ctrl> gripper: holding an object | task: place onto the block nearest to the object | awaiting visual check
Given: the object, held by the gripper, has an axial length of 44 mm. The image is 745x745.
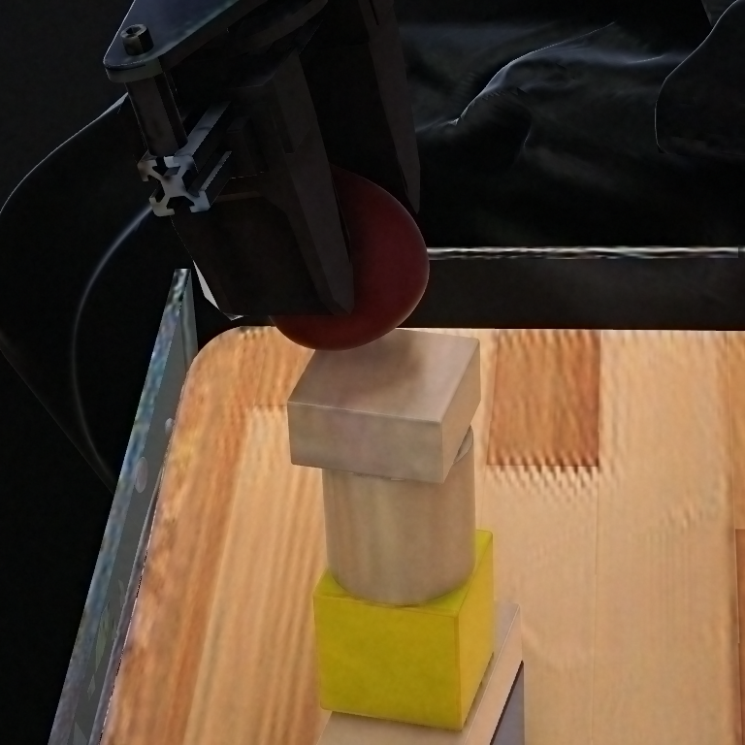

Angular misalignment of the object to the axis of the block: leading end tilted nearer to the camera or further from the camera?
nearer

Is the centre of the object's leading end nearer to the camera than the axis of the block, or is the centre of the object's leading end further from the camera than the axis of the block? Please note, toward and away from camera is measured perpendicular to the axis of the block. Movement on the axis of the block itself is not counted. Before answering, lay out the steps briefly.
Leading end at [367, 320], block at [384, 368]
Gap along the axis ≈ 9.6 mm
Pushed straight on, it lands at [369, 363]
Its miss has a component of 5.4 px further from the camera
Scale that way ≈ 2.9 px/mm
Offset = 5.4 / 2.9 = 1.9 mm
Answer: further

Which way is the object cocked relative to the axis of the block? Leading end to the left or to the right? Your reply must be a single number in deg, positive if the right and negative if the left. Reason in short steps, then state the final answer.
Leading end at [367, 320]
10 mm back along its center line: [344, 275]
If it were straight, that would be at [364, 274]
The difference has a component of 20.0 px to the left
At about 5.41 px/mm, that's 20.0 / 5.41 = 3.7 mm
Its rear end leans asin(3.7 / 10) = 22° that way, so its leading end points to the right
Answer: 22

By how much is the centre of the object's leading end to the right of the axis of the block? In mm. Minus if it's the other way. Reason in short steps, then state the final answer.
Leading end at [367, 320], block at [384, 368]
Gap along the axis ≈ 9.6 mm
Pushed straight on, it lands at [369, 363]
Its miss has a component of 15.3 px to the left
Scale that way ≈ 5.32 px/mm
Offset = 15.3 / 5.32 = 2.9 mm
Answer: -2.9
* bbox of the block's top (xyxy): [284, 318, 481, 421]
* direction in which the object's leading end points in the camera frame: [0.41, 0.82, 0.40]
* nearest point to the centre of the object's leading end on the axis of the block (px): [382, 325]
